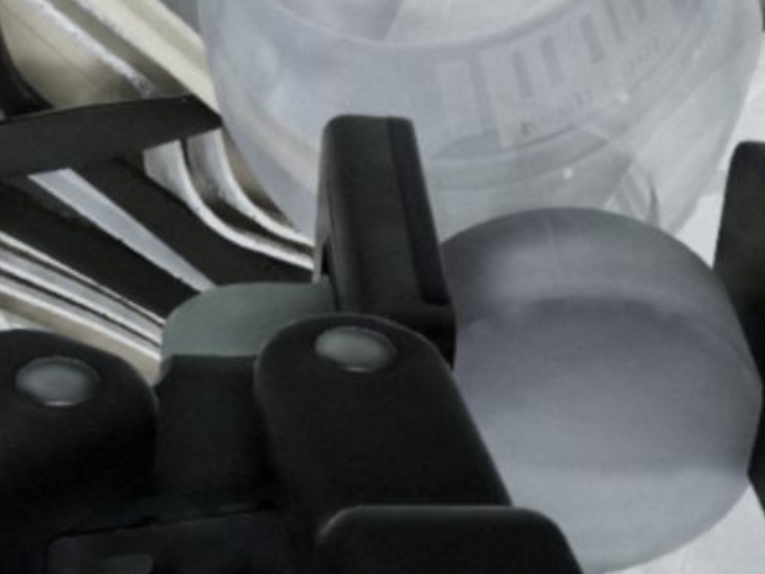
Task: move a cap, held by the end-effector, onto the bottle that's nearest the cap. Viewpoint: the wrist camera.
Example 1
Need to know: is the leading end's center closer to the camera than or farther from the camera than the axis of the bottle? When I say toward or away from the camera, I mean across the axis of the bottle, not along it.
closer
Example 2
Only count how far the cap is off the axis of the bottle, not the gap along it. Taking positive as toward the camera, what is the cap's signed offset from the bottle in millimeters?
+5.2 mm
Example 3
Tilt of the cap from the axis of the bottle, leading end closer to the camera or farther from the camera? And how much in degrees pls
0.4° closer
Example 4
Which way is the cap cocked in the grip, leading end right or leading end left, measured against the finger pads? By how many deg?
1.4° left
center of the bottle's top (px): (536, 290)
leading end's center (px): (550, 346)
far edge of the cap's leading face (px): (582, 475)
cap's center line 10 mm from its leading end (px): (570, 428)
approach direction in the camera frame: [0.08, -0.49, 0.87]
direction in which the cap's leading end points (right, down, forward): [0.08, -0.49, 0.87]
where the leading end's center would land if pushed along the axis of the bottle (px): (526, 245)
